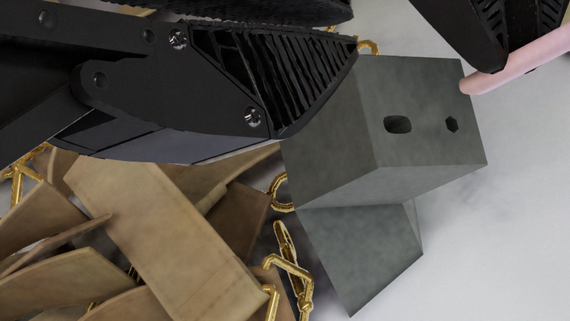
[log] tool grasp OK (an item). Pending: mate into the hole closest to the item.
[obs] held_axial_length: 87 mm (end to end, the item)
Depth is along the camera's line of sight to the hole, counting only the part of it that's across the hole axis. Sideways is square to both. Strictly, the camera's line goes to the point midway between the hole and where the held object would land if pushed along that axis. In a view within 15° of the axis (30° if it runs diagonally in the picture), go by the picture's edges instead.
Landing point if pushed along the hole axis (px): (412, 117)

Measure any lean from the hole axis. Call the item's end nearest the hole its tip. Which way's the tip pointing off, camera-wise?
Away from the camera.

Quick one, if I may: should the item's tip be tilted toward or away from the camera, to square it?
Toward
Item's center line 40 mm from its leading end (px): (556, 43)
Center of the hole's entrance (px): (397, 124)
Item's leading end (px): (469, 88)

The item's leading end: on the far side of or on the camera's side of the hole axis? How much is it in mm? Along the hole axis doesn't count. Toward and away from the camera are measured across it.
Far side, 8.3 mm
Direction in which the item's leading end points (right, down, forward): [-0.52, 0.29, 0.80]
